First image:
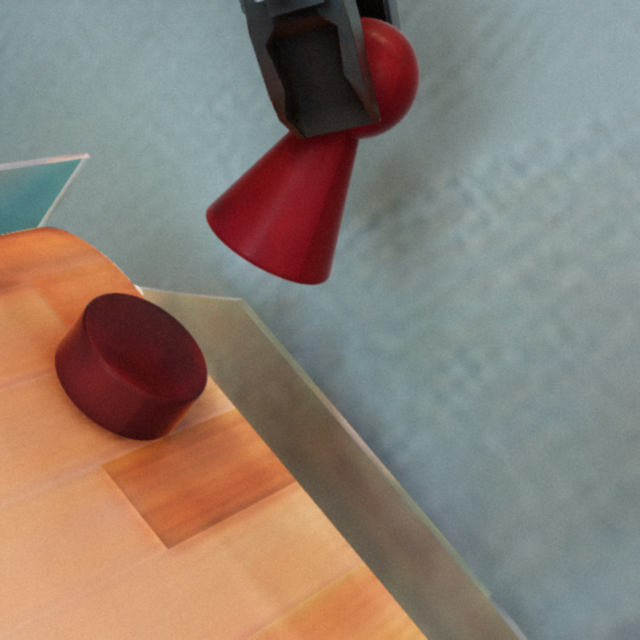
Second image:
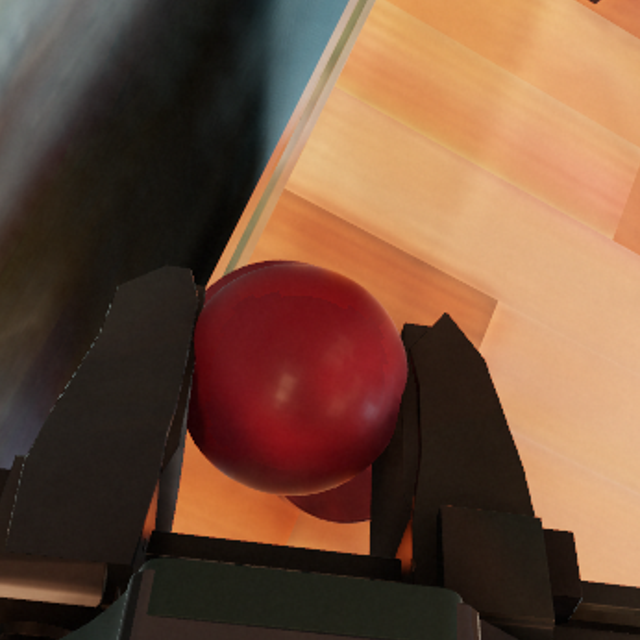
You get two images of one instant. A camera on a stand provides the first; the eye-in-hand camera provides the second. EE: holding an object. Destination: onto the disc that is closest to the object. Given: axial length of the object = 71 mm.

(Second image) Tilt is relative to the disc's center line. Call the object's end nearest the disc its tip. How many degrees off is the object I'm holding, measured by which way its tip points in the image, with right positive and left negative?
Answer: 10°

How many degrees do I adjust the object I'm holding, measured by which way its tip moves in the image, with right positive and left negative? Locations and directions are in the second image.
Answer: -10°

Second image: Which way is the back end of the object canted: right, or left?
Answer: It's canted left.

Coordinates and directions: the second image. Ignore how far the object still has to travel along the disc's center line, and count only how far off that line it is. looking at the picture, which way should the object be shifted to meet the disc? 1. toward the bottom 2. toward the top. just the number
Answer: 1

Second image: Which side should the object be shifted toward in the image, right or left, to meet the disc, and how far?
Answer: Right, 23.5 mm

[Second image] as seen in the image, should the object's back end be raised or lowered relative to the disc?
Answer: it should be raised.

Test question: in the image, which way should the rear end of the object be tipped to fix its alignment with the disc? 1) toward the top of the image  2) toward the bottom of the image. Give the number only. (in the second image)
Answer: 1

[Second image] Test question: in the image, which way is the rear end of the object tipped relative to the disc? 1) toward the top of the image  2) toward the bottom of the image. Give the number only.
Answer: 2
